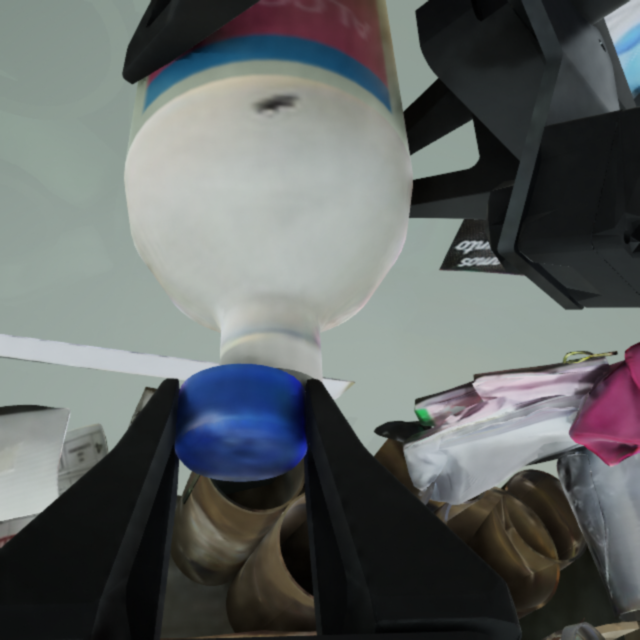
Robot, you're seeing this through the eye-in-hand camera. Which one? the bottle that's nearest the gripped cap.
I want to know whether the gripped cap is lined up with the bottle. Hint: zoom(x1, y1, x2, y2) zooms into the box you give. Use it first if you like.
zoom(90, 280, 360, 550)
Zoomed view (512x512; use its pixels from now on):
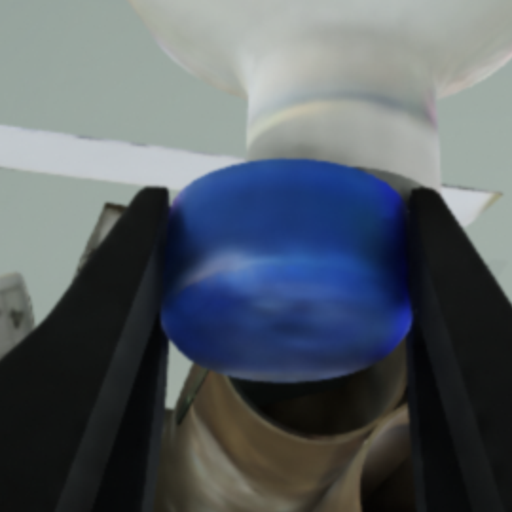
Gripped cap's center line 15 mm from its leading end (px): [287, 337]
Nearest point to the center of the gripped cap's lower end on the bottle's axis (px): [343, 232]
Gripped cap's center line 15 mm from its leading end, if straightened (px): [287, 337]
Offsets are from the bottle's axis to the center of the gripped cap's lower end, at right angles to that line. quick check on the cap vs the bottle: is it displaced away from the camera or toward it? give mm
toward the camera, 3.2 mm
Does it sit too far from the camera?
No.
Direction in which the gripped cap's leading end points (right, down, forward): [-0.04, -0.82, 0.57]
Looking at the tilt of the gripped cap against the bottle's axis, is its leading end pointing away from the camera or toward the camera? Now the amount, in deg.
0°
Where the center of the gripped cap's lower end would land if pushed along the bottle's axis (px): [290, 204]
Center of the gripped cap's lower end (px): [289, 220]
